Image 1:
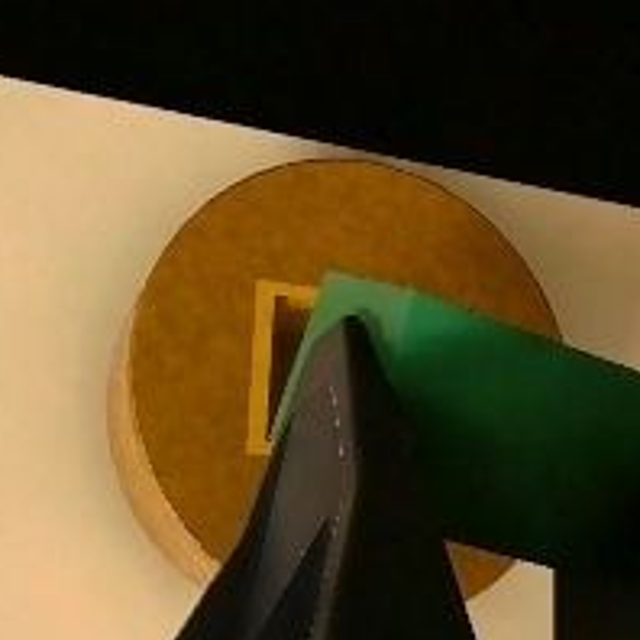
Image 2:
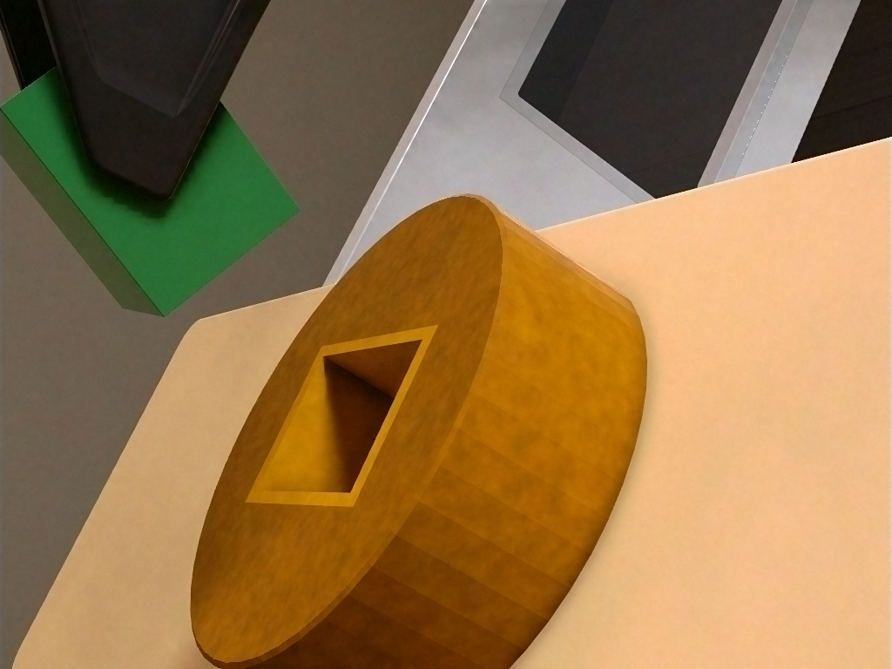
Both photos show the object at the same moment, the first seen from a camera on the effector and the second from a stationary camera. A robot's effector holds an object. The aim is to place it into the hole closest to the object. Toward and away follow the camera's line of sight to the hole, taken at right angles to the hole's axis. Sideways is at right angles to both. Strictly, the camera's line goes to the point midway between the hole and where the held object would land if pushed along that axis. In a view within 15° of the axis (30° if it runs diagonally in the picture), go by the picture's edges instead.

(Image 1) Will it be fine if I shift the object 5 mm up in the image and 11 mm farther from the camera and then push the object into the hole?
Not yet. Swing the object's rear end 18° up in the image and 13° farther from the camera, pivoting on its leading end. Twist it 11° counterclockwise, as seen from its rear end. Then make that move, and slide it straight in.
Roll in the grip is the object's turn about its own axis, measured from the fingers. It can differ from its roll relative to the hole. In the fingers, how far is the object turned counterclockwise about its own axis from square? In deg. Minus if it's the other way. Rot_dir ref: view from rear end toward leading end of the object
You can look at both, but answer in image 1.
-1
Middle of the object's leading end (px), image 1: (411, 390)
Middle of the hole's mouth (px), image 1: (371, 377)
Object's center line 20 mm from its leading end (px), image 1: (463, 416)
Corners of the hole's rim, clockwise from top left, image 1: (274, 294), (464, 321), (464, 458), (265, 441)
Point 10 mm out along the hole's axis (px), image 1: (391, 366)
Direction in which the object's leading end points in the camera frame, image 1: [-0.33, -0.10, 0.94]
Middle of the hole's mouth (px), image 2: (335, 418)
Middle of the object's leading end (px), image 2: (206, 262)
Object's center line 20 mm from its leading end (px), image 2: (127, 159)
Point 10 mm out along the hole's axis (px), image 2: (287, 390)
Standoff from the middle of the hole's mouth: 34 mm
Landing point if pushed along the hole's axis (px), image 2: (376, 365)
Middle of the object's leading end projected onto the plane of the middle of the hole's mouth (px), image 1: (337, 426)
